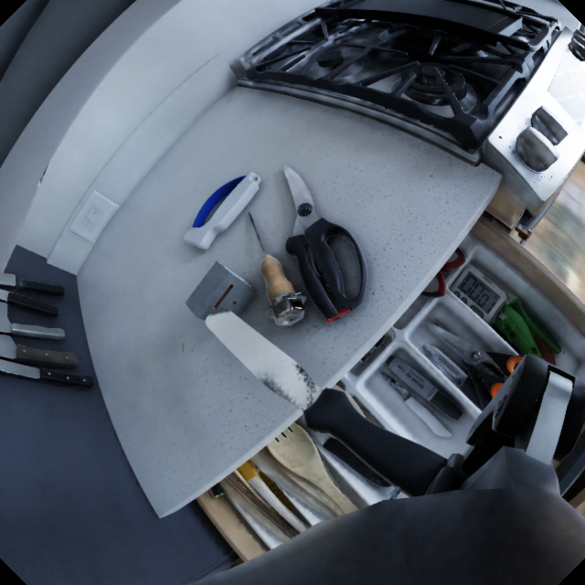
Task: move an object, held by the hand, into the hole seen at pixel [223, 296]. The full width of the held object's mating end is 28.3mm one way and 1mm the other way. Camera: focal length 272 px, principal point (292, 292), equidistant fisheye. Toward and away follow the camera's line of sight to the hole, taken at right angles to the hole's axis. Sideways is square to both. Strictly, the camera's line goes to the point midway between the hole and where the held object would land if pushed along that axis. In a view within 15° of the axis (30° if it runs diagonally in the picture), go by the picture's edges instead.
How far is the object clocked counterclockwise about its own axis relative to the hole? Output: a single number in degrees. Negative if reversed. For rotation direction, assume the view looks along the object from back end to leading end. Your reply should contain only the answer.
-26

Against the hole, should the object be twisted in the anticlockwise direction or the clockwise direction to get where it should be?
anticlockwise

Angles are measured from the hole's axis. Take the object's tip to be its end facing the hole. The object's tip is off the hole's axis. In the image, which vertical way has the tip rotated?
Down

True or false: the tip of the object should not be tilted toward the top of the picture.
False

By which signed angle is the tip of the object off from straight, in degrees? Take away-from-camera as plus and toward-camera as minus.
+13°

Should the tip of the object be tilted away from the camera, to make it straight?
No

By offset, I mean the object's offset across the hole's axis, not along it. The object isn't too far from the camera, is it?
No, it isn't.

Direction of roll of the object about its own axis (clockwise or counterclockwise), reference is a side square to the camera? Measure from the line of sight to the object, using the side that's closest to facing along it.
Clockwise

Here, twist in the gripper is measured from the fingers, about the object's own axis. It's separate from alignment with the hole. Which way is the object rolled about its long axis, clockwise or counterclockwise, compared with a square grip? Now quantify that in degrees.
Clockwise, 28°
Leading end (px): (212, 312)
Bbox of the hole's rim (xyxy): [212, 284, 233, 309]
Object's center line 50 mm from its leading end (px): (237, 335)
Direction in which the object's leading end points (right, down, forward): [-0.67, -0.36, 0.65]
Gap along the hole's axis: 7.6 mm
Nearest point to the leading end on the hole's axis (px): (227, 300)
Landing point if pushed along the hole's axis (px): (208, 308)
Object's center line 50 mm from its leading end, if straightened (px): (241, 343)
